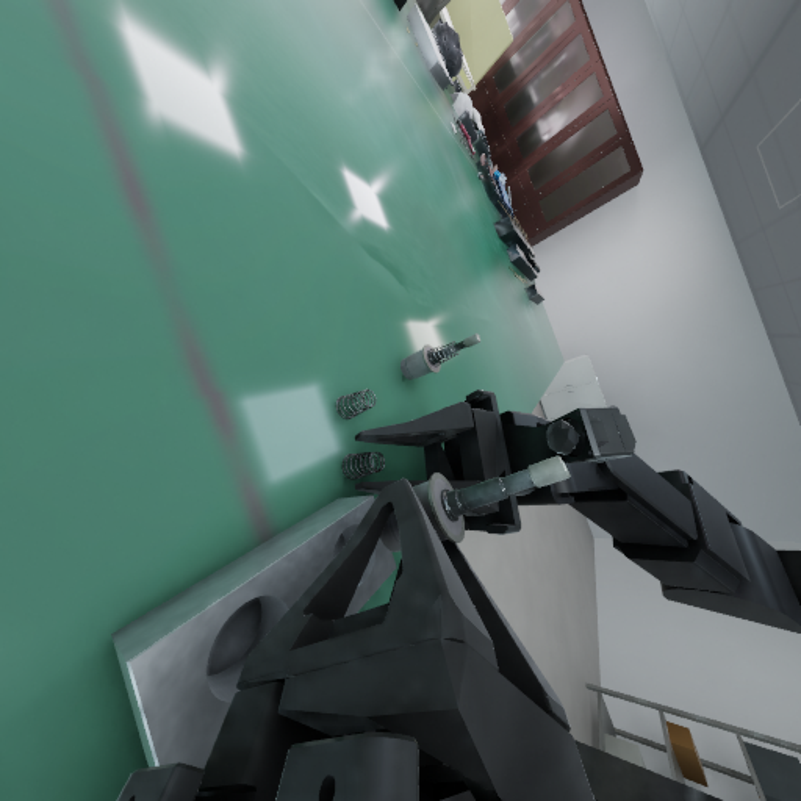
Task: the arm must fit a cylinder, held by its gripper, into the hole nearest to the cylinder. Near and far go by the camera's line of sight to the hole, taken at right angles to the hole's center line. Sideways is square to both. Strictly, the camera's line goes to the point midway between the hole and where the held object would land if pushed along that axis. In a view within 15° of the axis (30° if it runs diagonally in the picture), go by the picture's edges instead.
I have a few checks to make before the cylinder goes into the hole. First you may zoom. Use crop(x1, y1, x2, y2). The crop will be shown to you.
crop(290, 340, 690, 740)
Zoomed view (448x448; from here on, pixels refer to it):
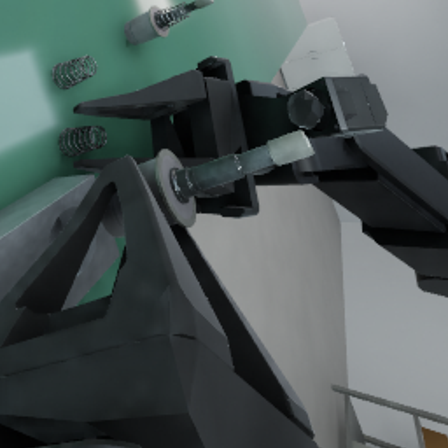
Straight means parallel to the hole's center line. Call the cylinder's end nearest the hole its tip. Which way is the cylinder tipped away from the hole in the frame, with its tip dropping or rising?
dropping
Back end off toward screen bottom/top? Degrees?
Toward screen top, 14.4°
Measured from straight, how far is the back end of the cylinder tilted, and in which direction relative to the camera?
7.0°, away from the camera
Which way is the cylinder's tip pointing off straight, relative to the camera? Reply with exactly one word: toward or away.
toward
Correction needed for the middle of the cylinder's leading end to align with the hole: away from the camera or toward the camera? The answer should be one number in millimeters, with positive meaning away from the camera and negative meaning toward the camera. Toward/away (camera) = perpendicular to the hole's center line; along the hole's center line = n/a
-0.7
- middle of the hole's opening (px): (74, 240)
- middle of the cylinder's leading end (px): (113, 207)
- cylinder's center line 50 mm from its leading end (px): (217, 172)
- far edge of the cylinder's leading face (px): (128, 209)
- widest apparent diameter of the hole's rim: 72 px
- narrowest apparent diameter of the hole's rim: 47 px
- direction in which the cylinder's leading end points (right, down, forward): [-0.81, 0.44, 0.37]
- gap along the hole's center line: 23.4 mm
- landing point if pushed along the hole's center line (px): (78, 207)
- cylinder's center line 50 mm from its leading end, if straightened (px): (219, 206)
